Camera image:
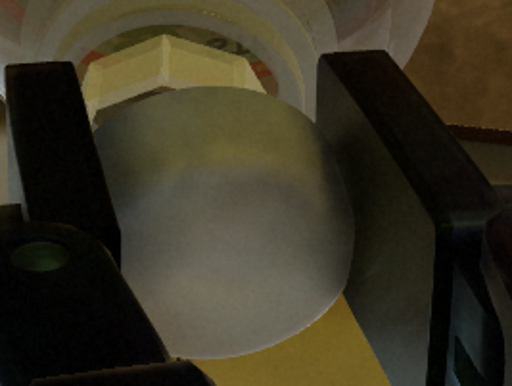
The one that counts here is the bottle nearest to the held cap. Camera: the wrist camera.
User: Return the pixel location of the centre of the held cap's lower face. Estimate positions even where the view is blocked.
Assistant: [198, 193]
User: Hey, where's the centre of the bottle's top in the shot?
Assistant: [171, 162]
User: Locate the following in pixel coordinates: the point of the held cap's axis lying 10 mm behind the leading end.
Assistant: [215, 261]
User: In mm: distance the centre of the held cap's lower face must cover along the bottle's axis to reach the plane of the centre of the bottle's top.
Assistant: 5.5 mm
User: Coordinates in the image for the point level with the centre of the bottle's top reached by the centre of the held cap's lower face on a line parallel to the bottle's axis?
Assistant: [199, 160]
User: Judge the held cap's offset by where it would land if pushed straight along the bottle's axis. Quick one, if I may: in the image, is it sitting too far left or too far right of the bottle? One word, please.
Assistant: right
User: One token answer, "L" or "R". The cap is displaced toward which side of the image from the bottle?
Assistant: R
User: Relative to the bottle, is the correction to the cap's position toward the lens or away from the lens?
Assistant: Away from the lens
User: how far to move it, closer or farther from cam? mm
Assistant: farther, 0.6 mm
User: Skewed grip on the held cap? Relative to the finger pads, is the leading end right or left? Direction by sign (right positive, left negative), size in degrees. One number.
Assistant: 1
